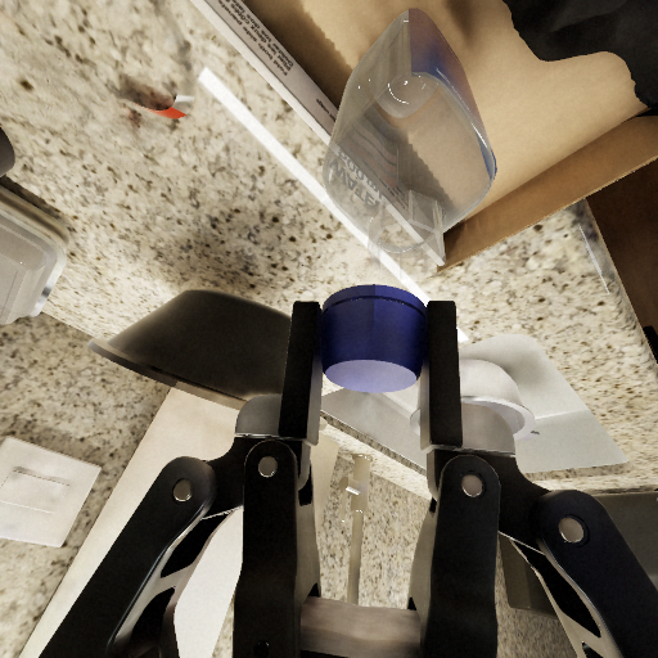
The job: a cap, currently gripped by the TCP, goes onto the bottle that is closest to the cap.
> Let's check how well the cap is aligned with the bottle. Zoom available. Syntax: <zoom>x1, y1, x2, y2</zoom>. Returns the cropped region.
<zoom>320, 180, 550, 410</zoom>
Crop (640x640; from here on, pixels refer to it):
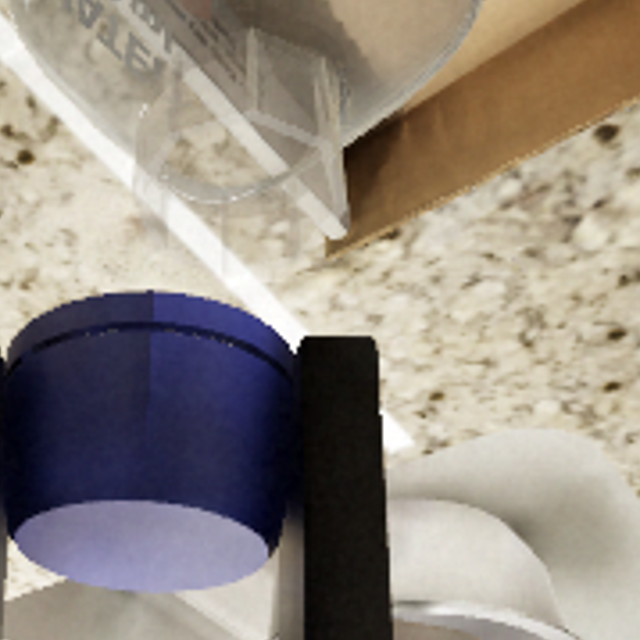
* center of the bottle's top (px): [237, 202]
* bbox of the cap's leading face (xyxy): [5, 282, 297, 433]
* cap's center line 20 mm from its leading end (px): [139, 537]
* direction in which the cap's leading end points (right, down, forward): [0.10, -0.88, 0.47]
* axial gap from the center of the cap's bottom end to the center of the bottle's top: 25.2 mm
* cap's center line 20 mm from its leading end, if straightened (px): [136, 521]
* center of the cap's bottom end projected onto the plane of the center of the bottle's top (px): [158, 217]

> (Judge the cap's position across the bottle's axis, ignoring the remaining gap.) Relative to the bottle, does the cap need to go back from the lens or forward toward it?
Forward toward the lens, 2.3 mm.

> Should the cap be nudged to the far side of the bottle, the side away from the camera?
No

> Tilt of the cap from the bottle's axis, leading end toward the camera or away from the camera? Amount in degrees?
toward, 10°

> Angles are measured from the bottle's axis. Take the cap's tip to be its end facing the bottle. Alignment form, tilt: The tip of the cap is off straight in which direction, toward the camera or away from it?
The tip is off straight by 10° toward the camera.

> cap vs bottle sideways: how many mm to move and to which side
9.6 mm, right

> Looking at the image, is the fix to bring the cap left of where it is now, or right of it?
The fix is to bring it right.
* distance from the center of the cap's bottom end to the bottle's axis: 9.9 mm
